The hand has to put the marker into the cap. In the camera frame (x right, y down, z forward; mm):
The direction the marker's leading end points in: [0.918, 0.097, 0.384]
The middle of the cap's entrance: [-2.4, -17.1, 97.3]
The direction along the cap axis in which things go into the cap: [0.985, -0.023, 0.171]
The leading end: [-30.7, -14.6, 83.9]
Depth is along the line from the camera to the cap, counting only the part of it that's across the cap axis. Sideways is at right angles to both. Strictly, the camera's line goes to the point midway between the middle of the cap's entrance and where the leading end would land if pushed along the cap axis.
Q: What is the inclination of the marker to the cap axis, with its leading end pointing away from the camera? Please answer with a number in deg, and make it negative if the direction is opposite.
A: +12
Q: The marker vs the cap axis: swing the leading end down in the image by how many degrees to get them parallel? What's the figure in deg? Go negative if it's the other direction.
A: -9
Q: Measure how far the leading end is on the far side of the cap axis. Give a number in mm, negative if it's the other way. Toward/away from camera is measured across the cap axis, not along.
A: -8.5
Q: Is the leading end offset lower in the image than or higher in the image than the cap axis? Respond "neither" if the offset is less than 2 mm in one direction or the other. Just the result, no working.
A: neither
